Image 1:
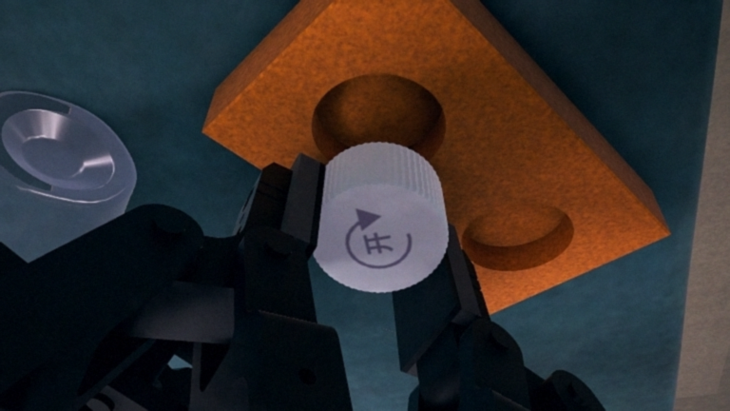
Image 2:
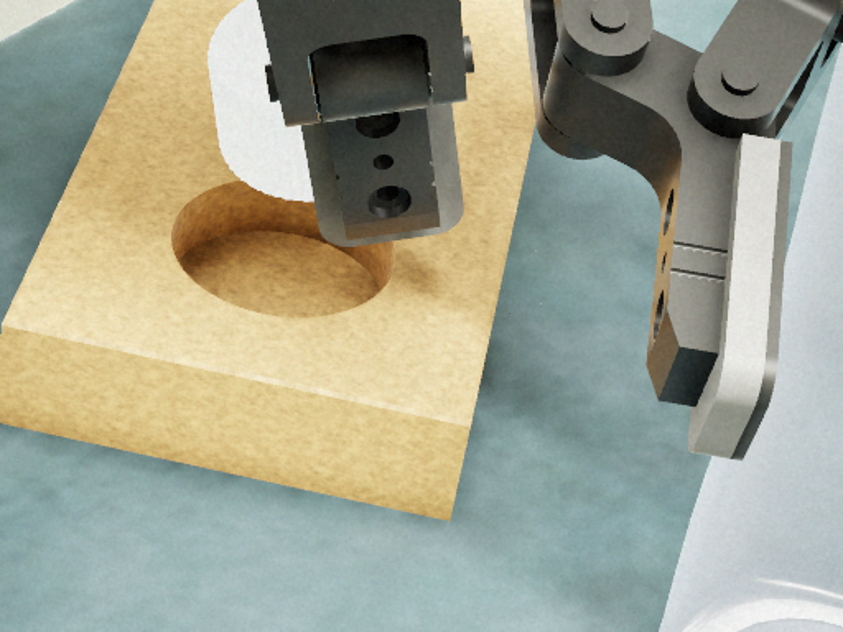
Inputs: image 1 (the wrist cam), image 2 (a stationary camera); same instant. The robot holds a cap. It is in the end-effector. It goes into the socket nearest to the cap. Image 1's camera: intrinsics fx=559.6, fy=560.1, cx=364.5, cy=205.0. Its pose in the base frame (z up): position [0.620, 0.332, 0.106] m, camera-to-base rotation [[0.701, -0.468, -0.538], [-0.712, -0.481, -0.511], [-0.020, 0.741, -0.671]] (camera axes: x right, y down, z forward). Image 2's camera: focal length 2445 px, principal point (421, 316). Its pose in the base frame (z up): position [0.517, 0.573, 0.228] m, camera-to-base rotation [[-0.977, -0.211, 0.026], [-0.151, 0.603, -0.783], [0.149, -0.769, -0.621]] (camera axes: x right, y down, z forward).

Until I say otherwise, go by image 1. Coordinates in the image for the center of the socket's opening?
(378, 130)
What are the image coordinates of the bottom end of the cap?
(378, 197)
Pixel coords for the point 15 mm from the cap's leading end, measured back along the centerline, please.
(378, 233)
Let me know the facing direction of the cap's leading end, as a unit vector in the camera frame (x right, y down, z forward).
[0.02, -0.55, 0.83]
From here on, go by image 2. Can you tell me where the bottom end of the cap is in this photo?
(320, 131)
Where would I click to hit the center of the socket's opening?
(284, 245)
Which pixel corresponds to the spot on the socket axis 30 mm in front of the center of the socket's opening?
(306, 91)
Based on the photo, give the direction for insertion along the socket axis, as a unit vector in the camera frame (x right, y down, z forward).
[-0.15, 0.77, 0.62]
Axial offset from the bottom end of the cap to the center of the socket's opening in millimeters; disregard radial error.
21 mm
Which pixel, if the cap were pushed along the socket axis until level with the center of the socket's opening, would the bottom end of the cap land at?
(304, 238)
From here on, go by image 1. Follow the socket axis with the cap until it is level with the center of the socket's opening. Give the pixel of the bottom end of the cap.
(378, 141)
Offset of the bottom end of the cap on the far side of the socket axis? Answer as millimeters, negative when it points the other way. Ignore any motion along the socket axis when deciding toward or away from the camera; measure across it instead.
4
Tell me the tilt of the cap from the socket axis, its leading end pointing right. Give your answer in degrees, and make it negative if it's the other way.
0
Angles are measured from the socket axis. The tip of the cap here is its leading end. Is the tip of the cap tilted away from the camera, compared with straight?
Yes
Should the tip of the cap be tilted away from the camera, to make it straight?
No
